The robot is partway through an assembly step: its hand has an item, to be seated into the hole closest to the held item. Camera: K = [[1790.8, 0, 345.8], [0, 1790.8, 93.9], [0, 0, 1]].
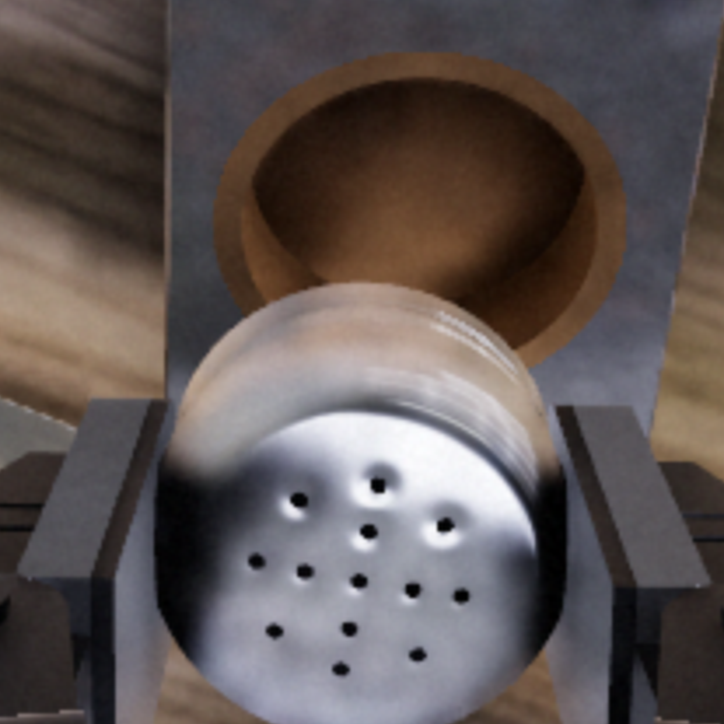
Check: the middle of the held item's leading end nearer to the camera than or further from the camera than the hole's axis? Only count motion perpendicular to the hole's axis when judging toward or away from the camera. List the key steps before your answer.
Leading end at (362, 460), hole at (419, 233)
Gap along the axis ≈ 26.8 mm
Pushed straight in, it lands at (364, 281)
Its miss has a component of 47.5 px further from the camera
Scale that way ≈ 8.23 px/mm
Offset = 47.5 / 8.23 = 5.8 mm
=> further
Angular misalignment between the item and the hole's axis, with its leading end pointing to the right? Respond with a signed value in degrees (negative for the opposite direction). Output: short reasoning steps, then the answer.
Leading end at (362, 460)
20 mm back along its center line: (359, 577)
If it were straight, that would be at (360, 632)
The difference has a component of 0.1 px to the left
At about 12.87 px/mm, that's 0.1 / 12.87 = 0.0 mm
Its tail end leans asin(0.0 / 20) = 0° that way
=> 0
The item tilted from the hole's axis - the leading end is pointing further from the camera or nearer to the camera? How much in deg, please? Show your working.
If it were straight, the item would be seen about 41° from end-on
It's seen about 26° from end-on
Its tail end leans 41 - 26 = 15° nearer to the camera, so its leading end points further from the camera
=> 15° further
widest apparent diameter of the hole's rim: 355 px
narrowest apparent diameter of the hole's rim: 294 px
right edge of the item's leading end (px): (552, 458)
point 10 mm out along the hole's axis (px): (421, 292)
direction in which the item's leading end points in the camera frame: [0.02, -0.26, 0.97]
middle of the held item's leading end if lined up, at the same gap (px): (426, 408)
